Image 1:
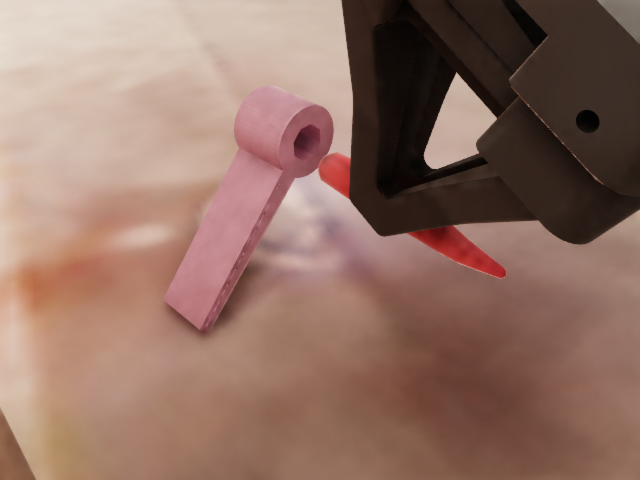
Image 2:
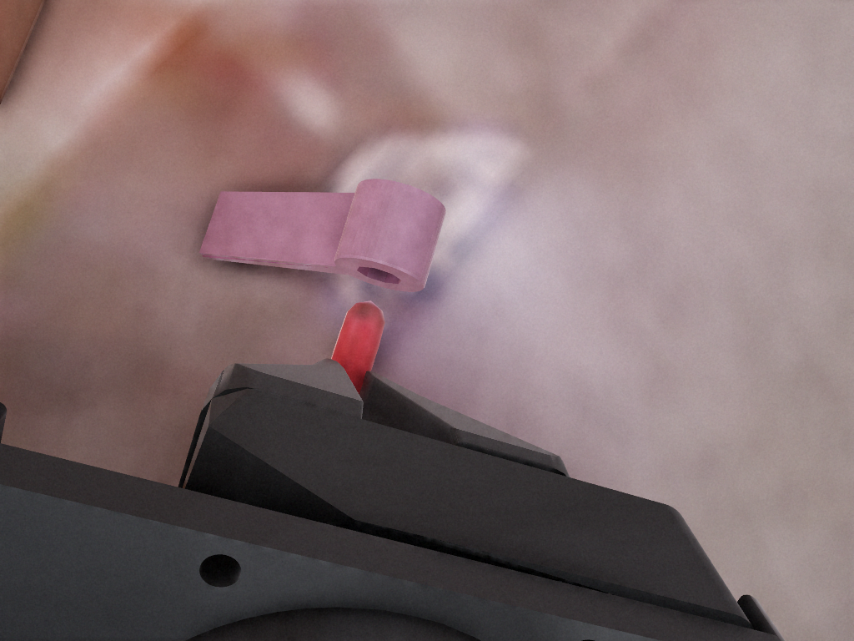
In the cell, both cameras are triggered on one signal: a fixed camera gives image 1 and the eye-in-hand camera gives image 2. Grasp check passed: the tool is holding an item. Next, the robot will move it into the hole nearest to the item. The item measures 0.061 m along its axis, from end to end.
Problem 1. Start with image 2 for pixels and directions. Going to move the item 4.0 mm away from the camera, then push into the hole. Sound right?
No. That move goes the wrong way. Swing the item's back end 7 deg towards the camera, pivoting on its leading end. Move the item 4.0 mm towards the camera. Then slide it straight in.
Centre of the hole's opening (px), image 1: (307, 142)
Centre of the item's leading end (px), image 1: (321, 161)
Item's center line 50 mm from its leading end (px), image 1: (468, 252)
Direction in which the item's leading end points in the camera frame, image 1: [-0.72, -0.51, 0.48]
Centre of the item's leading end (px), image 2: (370, 300)
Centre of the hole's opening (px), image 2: (379, 275)
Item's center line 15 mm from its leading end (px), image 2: (352, 361)
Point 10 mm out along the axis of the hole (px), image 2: (367, 315)
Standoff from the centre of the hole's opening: 5.4 mm
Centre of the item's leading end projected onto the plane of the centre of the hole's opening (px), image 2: (376, 278)
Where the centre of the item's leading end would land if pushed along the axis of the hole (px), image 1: (308, 154)
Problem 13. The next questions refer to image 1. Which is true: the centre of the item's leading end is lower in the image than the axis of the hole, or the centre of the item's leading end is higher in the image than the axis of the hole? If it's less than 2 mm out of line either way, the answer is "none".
Lower
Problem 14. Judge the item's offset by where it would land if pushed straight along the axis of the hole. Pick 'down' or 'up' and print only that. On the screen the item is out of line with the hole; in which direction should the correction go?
up
